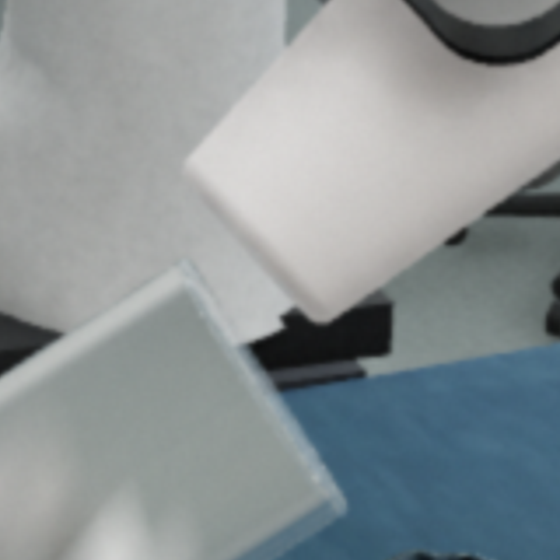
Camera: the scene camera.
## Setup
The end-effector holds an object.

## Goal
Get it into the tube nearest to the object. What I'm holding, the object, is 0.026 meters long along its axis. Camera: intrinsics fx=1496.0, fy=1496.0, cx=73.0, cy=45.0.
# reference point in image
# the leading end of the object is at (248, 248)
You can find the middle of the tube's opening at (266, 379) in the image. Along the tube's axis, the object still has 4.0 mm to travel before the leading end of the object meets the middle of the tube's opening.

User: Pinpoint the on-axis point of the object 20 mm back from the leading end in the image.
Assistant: (454, 63)

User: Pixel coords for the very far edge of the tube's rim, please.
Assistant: (266, 374)

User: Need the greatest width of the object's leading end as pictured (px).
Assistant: 218 px

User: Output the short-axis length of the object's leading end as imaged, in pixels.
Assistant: 10 px

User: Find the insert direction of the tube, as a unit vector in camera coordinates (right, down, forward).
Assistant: [-0.84, 0.54, 0.01]

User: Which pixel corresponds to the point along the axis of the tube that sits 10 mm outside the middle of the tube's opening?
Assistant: (383, 304)

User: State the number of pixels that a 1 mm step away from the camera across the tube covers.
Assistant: 0.6

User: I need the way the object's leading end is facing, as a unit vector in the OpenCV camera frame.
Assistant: [-0.75, 0.66, -0.05]

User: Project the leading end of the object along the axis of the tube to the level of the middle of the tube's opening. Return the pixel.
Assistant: (201, 278)

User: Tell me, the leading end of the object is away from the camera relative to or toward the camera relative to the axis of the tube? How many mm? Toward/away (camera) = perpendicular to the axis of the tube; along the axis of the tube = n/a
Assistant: Hard to tell from this view: somewhere between 6.0 mm toward and 18.0 mm away. I'd look again from closer, or from another side.

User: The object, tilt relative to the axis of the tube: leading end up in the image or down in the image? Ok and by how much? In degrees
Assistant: Down, 9°

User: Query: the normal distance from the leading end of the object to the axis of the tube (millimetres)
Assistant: 8.9 mm
